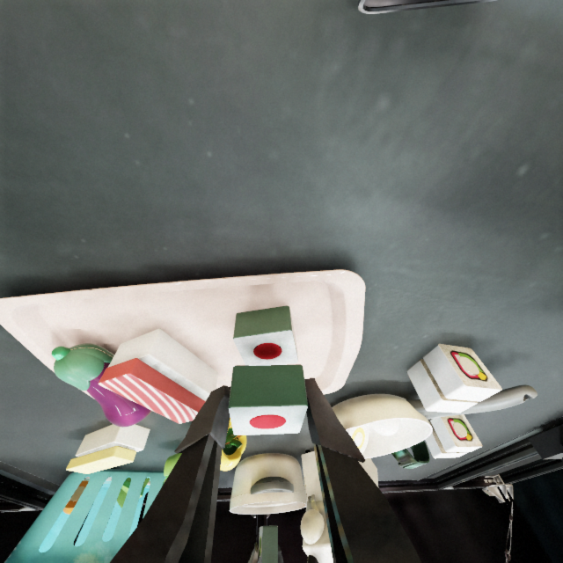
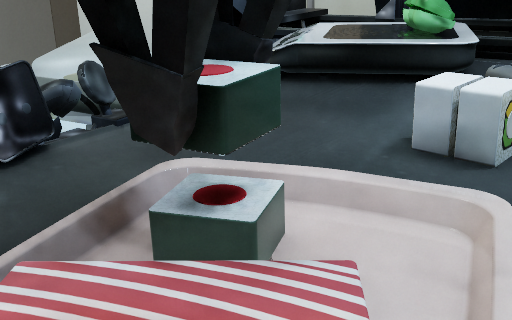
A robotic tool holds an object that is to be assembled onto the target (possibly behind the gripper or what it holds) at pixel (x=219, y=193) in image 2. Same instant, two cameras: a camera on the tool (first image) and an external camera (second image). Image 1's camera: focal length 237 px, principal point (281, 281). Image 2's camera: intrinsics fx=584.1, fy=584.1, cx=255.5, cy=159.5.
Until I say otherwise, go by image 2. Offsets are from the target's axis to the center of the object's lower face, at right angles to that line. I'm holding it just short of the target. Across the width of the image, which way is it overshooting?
To the left.

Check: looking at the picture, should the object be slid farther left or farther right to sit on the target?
Farther right

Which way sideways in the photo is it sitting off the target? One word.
left

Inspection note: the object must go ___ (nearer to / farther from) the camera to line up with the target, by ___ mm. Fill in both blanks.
Nearer to, 1 mm

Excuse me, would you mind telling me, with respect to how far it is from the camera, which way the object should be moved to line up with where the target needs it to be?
Nearer the camera
